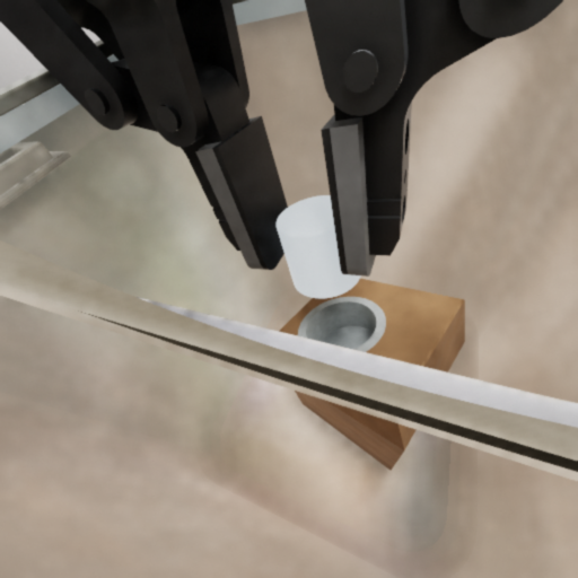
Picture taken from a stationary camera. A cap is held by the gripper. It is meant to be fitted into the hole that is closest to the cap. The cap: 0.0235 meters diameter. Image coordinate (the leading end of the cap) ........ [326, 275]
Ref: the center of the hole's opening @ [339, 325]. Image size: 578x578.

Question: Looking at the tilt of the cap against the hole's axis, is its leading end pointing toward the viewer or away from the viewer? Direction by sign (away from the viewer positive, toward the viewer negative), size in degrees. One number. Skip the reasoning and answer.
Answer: 7
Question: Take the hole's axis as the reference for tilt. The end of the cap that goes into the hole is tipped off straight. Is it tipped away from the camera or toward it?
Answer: away
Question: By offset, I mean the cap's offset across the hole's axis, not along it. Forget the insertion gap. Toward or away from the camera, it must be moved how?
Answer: Toward the camera
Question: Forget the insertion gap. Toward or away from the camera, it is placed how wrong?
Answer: Too far away from the camera
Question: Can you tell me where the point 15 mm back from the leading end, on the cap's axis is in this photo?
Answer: [319, 238]
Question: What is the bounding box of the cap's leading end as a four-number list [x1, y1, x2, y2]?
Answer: [293, 254, 361, 298]
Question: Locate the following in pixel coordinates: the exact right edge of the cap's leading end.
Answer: [359, 266]
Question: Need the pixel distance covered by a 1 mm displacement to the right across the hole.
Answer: 2.6
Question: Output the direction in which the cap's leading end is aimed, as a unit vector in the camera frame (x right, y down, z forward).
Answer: [0.24, 0.73, 0.64]
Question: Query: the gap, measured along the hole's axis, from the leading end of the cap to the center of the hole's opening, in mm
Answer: 22
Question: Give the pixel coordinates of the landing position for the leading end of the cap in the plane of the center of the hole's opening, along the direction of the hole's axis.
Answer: [341, 321]
